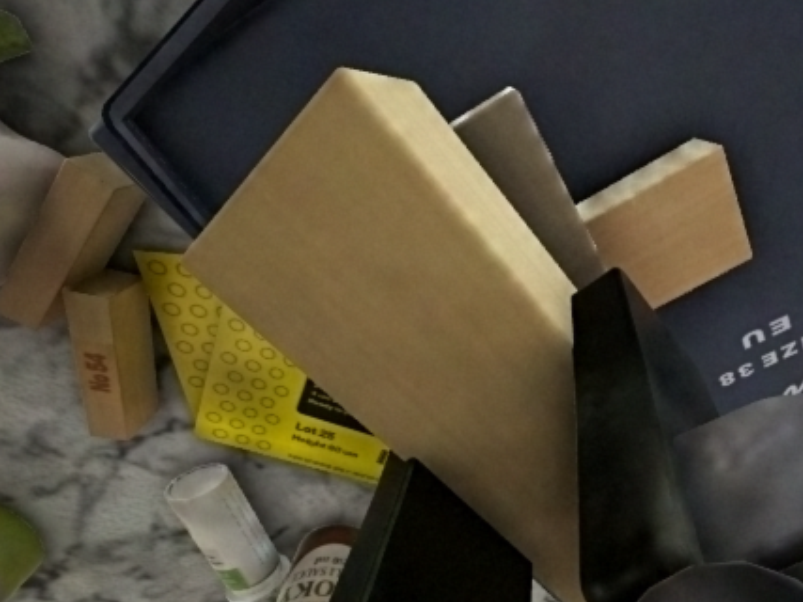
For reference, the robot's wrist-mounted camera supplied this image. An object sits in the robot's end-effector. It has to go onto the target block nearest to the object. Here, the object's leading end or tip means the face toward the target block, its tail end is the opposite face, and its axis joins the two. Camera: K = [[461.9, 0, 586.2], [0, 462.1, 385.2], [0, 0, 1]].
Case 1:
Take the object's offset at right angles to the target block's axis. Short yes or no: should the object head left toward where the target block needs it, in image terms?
No
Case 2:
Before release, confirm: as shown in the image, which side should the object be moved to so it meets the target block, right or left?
Right
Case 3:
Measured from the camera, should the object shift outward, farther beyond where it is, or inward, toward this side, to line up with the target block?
Outward
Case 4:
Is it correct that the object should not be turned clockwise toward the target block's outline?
No
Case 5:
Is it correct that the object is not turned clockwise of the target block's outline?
Yes
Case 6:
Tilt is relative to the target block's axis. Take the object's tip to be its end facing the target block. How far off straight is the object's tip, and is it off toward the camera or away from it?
7°, away from the camera
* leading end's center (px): [552, 398]
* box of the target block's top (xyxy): [427, 108, 697, 488]
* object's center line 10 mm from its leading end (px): [541, 441]
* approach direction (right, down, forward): [-0.17, -0.54, 0.82]
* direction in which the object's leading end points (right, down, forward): [0.07, -0.49, 0.87]
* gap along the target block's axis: 14 mm
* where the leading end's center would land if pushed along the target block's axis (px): [543, 349]
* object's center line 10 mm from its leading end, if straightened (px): [561, 444]
